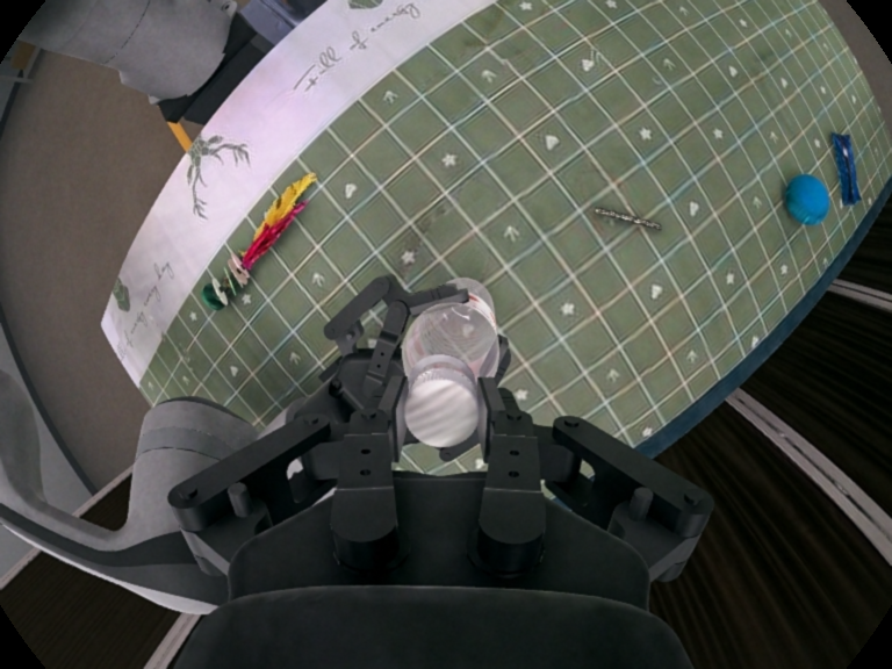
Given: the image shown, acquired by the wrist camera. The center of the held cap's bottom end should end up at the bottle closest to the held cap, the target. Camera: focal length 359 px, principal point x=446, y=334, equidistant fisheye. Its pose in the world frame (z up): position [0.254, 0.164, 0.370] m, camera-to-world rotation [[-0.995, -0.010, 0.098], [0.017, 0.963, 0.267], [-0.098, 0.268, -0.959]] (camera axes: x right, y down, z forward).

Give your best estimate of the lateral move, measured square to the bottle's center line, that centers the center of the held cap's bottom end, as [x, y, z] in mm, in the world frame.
[1.9, -0.2, 0.0]
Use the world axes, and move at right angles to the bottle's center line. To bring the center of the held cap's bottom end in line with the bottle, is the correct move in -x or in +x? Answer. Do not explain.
+x
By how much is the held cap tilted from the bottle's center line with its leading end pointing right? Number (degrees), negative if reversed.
-4.0
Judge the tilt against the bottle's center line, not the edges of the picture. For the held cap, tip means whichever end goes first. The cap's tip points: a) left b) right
a
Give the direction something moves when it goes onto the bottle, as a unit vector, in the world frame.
[0.00, 0.00, -1.00]
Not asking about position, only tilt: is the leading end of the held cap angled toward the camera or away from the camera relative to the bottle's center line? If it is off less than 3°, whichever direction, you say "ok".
away
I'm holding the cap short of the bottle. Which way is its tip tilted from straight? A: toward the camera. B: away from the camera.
B
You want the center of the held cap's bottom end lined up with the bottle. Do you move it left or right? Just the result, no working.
left
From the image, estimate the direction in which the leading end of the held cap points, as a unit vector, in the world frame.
[0.09, 0.08, -0.99]
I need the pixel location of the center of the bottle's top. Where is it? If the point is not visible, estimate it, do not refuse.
x=441, y=386
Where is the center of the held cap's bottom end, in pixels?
x=442, y=400
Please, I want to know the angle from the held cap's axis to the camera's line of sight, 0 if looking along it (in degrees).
21.4°
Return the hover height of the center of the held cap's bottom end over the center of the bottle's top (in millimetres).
14.9 mm
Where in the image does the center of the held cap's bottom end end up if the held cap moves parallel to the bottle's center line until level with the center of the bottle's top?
x=445, y=387
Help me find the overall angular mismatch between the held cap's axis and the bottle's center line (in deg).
7.1°
